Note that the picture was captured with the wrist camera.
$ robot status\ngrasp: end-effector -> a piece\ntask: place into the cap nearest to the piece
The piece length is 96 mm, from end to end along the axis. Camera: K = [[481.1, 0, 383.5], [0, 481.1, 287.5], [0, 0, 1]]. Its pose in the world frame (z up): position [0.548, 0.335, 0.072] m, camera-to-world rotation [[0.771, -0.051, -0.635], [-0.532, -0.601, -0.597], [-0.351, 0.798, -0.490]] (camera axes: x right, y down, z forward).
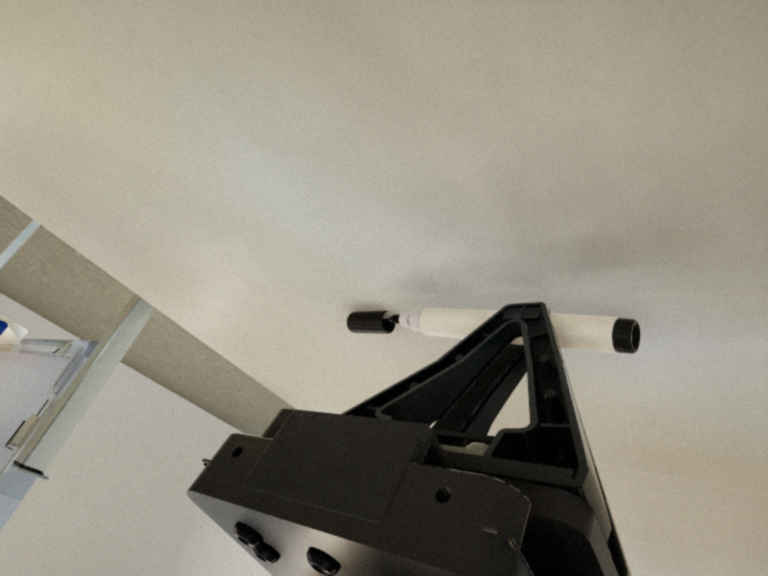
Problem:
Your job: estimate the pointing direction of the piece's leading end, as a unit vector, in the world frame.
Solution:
[-1.00, -0.02, -0.09]
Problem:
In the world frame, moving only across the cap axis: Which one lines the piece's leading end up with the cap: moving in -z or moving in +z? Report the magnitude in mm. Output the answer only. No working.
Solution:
-z, 5.5 mm
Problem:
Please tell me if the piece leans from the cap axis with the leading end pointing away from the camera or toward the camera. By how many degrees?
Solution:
Away, 4 degrees
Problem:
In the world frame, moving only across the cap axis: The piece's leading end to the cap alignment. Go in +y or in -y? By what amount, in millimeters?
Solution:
-y, 10.8 mm
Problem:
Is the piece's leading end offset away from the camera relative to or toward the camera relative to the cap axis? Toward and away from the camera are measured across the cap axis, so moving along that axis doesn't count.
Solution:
Toward
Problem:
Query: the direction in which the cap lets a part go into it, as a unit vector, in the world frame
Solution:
[-1.00, 0.00, 0.00]
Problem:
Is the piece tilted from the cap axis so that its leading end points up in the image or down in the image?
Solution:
Up
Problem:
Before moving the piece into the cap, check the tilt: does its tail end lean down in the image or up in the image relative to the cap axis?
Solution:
Down
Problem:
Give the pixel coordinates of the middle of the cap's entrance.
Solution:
(388, 322)
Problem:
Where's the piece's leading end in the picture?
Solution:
(389, 318)
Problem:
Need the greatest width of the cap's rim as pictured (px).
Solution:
20 px
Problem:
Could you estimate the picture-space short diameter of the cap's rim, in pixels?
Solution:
12 px
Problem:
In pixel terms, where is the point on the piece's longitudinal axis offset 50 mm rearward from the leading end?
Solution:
(494, 326)
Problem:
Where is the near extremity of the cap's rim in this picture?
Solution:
(382, 322)
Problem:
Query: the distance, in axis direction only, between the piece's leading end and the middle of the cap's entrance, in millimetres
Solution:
10.2 mm
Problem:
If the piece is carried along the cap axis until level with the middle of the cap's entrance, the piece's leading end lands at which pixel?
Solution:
(371, 318)
